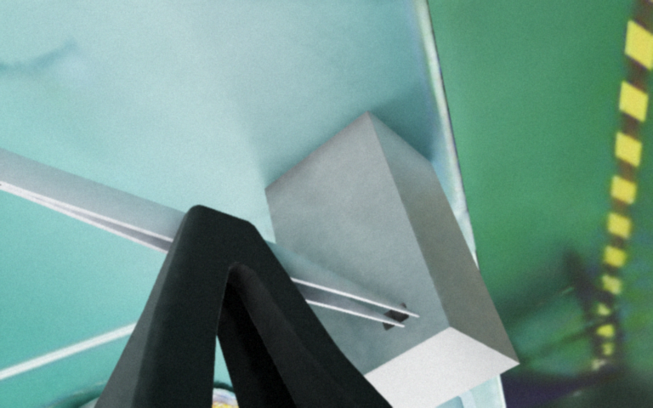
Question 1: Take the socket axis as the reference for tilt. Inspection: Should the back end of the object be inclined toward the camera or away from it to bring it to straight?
The back end should be inclined 8.8° toward the camera.

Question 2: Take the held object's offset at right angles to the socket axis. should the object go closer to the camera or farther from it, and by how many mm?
farther from the camera, 7.4 mm

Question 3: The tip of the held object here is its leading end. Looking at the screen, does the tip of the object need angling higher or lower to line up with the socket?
Lower

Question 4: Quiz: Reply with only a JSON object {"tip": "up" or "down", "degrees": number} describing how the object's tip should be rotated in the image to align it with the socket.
{"tip": "down", "degrees": 4.3}
